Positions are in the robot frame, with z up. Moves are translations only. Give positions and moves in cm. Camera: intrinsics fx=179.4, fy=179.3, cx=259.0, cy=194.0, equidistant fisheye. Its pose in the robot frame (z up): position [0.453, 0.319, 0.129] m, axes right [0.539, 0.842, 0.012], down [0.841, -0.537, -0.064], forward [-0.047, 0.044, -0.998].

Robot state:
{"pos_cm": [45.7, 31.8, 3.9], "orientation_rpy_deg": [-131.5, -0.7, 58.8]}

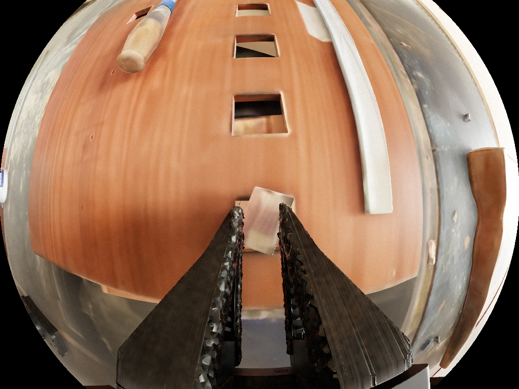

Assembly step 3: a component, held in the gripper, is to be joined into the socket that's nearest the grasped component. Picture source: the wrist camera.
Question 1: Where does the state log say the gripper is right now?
[45.7, 31.8, 3.9]

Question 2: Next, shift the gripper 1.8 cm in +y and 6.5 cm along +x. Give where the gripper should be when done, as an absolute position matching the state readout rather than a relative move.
[52.2, 33.6, 3.9]

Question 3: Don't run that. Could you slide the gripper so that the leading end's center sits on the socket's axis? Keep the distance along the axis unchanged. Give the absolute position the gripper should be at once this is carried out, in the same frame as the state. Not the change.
[46.1, 31.6, 3.9]
